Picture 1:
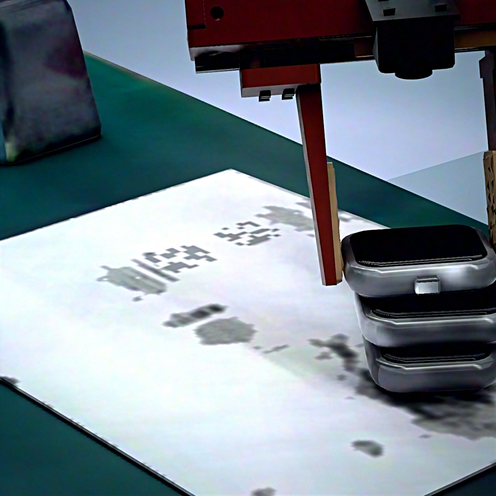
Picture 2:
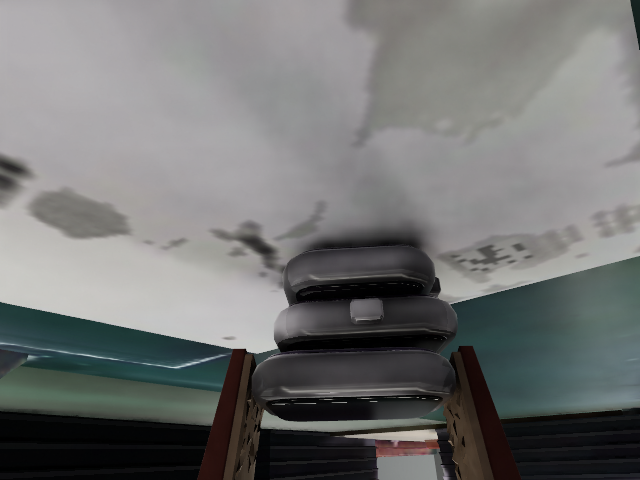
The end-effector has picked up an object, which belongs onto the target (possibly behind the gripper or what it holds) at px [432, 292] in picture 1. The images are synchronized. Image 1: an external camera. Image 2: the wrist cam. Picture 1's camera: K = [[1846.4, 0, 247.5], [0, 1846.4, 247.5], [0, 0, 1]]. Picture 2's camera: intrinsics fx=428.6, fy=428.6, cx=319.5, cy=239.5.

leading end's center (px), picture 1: (418, 282)
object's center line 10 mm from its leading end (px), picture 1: (417, 254)
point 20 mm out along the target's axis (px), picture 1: (432, 236)
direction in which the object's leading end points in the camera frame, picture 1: [0.05, 0.94, 0.33]
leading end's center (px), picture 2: (350, 359)
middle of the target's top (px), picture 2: (364, 356)
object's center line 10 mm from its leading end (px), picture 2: (352, 396)
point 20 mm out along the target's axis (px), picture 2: (370, 430)
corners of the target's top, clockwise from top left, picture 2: (282, 345), (454, 336), (428, 365), (296, 371)
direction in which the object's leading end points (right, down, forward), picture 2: [-0.02, -0.87, 0.49]
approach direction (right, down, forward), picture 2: [-0.04, -0.89, 0.46]
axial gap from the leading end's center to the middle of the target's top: 1.8 mm
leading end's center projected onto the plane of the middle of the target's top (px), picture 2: (350, 353)
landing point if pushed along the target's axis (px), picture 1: (418, 287)
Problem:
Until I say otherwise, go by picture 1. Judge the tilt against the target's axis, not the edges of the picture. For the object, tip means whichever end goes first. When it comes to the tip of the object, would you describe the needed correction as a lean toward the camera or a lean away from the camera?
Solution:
Away
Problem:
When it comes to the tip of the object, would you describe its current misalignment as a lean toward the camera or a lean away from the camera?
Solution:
Toward
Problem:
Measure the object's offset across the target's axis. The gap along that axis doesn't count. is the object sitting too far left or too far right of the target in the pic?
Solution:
too far left
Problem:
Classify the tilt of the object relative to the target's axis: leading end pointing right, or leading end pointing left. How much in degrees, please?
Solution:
1.5° right
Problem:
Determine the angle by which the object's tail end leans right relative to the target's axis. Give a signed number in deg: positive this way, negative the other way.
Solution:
-1.5
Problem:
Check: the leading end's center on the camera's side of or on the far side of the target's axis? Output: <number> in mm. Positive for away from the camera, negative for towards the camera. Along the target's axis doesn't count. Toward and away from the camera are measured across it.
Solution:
+4.2
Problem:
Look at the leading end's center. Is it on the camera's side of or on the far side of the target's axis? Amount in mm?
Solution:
4.2 mm to the far side
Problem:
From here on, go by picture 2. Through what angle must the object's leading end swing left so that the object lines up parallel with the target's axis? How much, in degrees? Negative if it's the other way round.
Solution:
+1.1
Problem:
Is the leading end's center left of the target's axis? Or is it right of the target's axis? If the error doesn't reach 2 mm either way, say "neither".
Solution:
left
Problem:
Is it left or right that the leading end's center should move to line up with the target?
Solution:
right
